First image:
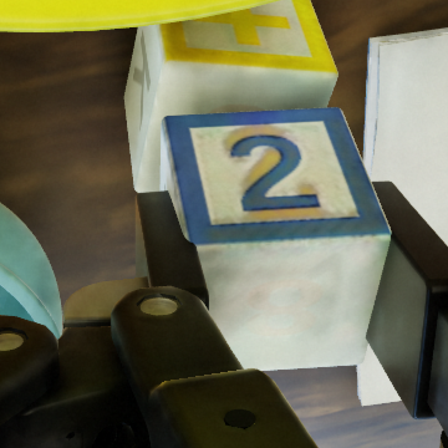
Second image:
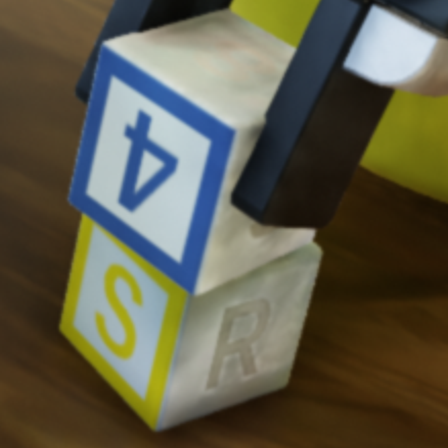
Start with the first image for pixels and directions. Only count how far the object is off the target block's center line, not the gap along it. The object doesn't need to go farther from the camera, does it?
No, it doesn't.
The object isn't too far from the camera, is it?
Yes, it is.
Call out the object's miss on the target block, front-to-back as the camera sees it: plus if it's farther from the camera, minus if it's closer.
+7 mm
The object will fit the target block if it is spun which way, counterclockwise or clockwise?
clockwise
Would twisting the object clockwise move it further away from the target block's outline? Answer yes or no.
No
